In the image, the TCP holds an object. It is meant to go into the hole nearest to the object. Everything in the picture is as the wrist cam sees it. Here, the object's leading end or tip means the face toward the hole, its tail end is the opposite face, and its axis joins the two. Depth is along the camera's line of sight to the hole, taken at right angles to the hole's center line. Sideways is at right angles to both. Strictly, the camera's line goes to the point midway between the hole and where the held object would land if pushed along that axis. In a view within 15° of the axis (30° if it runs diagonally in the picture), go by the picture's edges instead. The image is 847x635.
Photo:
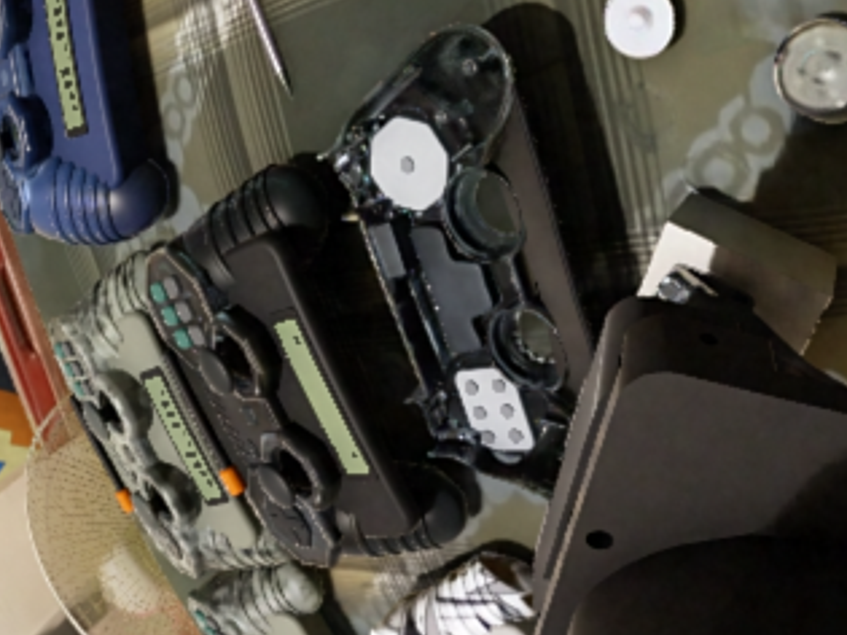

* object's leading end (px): [692, 297]
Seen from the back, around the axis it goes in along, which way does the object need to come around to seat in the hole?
Counterclockwise
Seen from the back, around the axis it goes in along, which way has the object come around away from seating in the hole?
Clockwise
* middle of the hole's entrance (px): [705, 302]
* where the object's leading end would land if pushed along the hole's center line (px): [693, 297]
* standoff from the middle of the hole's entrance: 0.4 mm
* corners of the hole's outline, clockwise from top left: [678, 262], [753, 296], [732, 341], [659, 307]
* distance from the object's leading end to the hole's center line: 3.7 mm
